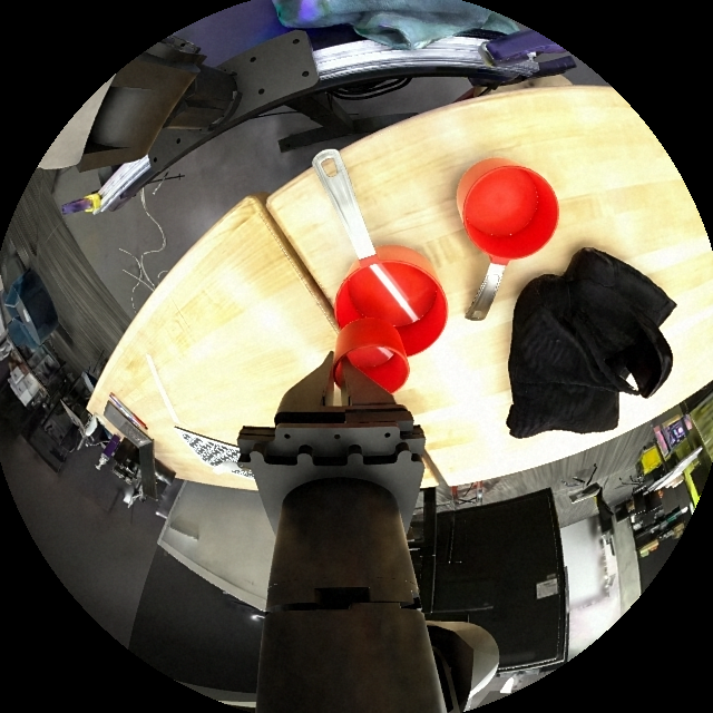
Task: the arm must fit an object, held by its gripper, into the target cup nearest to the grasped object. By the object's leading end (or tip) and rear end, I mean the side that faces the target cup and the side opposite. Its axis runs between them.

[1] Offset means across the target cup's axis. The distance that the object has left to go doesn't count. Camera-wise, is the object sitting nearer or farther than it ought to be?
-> farther

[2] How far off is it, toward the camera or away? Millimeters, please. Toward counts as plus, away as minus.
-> -23 mm

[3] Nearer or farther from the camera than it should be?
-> farther

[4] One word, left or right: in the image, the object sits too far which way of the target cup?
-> left

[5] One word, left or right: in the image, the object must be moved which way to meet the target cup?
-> right

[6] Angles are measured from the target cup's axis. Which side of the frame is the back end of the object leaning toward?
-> Right
